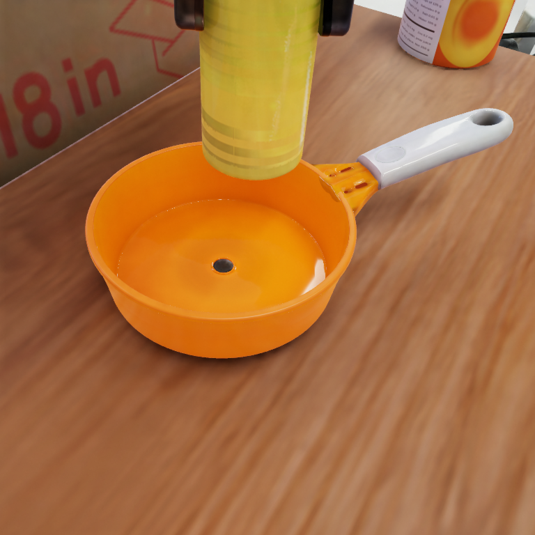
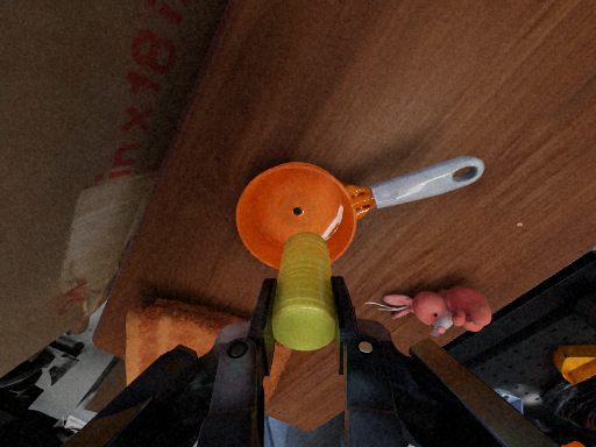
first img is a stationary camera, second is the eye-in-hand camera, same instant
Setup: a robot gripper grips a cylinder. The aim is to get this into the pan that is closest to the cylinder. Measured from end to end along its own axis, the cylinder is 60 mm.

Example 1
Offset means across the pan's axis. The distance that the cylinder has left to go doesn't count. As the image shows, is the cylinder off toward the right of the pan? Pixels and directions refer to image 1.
Yes
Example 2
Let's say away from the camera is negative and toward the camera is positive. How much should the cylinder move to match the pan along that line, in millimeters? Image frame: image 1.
-3.5 mm
